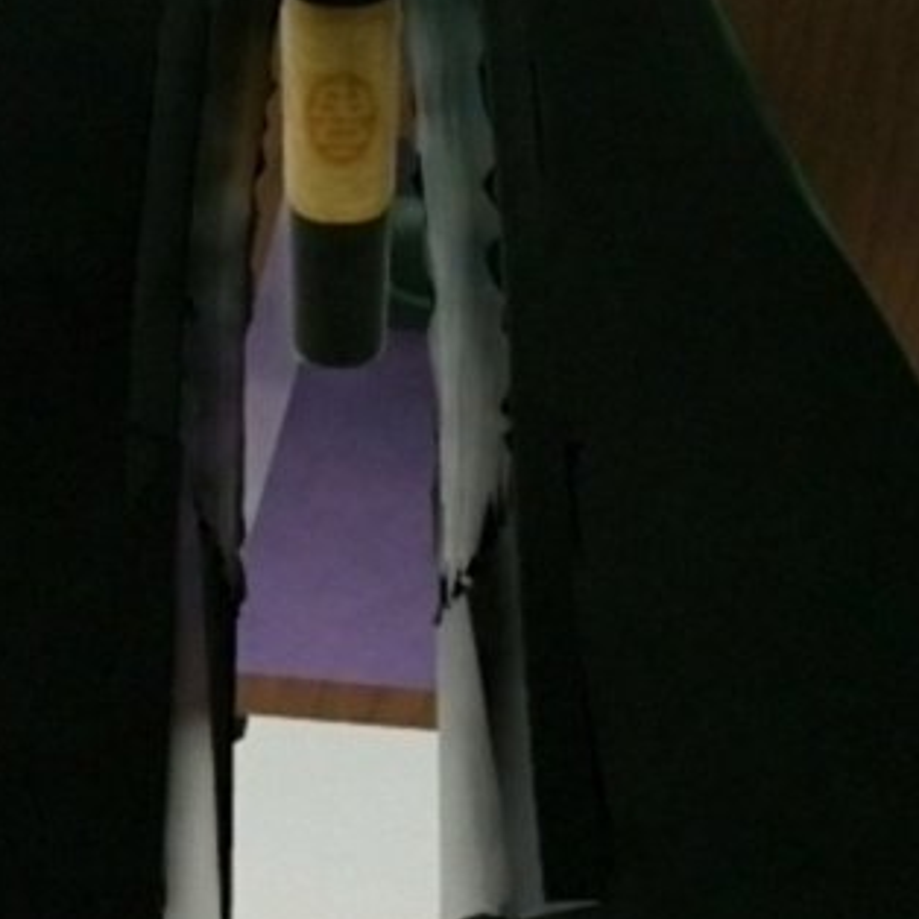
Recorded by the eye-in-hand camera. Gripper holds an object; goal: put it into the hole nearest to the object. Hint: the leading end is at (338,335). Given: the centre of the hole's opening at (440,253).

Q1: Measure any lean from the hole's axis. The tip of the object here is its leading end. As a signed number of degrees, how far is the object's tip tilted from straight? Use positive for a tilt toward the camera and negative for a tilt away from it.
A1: -13°
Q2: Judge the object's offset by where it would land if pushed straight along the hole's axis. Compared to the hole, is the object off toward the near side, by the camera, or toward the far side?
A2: Toward the near side, 15.2 mm.
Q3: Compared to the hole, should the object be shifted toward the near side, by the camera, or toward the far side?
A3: Toward the far side, 15.2 mm.
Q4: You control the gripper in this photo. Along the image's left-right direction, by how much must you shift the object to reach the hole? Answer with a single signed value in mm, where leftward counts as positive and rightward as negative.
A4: -5.3 mm
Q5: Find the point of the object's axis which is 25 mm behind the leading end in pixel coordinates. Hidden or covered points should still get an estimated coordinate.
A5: (340,101)
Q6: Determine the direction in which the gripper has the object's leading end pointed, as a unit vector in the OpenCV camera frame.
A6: [-0.05, 0.63, 0.78]
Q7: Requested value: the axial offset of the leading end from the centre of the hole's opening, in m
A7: 0.0027 m
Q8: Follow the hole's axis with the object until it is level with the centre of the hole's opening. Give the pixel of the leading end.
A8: (330,362)
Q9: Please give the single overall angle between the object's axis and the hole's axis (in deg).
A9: 16°
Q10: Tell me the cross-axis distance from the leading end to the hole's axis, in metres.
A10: 0.0161 m
